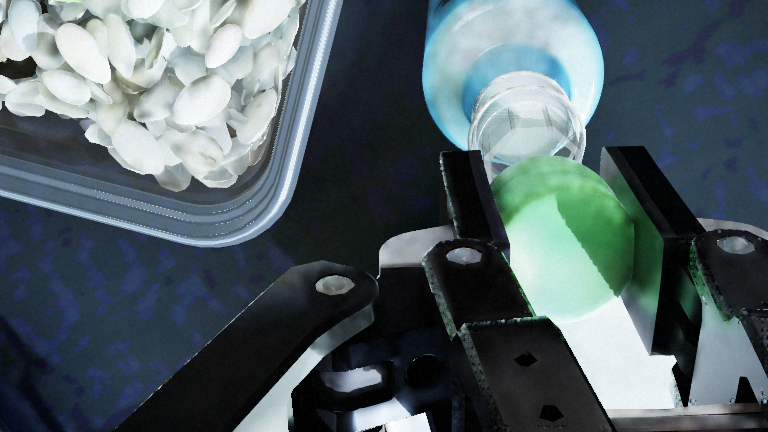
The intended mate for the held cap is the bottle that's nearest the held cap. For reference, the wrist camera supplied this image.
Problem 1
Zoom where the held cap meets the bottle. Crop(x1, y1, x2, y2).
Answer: crop(430, 50, 680, 300)
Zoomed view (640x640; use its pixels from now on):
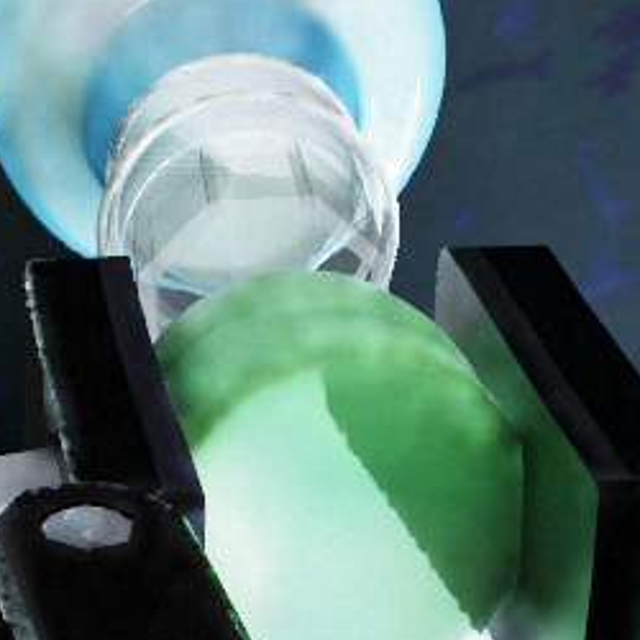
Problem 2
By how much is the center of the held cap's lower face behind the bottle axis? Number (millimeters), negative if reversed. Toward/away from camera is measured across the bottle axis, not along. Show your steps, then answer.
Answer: Leading end at [290, 435], bottle at [264, 314]
Gap along the axis ≈ 18.1 mm
Pushed straight on, it lands at [268, 337]
Its miss has a component of 23.8 px away from the viewer
Scale that way ≈ 11.69 px/mm
Offset = 23.8 / 11.69 = 2.0 mm
So: 2.0
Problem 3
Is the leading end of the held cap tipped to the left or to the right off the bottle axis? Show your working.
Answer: Leading end at [290, 435]
10 mm back along its center line: [318, 484]
If it were straight, that would be at [303, 498]
The difference has a component of 17.1 px to the right
At about 14.92 px/mm, that's 17.1 / 14.92 = 1.1 mm
Its tail end leans asin(1.1 / 10) = 6° that way, so its leading end points to the left
So: Left
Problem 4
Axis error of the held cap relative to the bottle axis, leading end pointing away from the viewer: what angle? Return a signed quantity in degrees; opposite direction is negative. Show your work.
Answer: Leading end at [290, 435]
10 mm back along its center line: [318, 484]
If it were straight, that would be at [303, 498]
The difference has a component of 9.3 px toward the viewer
At about 13.11 px/mm, that's 9.3 / 13.11 = 0.7 mm
Its tail end leans asin(0.7 / 10) = 4° that way, so its leading end points away from the viewer
So: 4
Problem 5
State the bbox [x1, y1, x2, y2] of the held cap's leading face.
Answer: [117, 269, 463, 594]
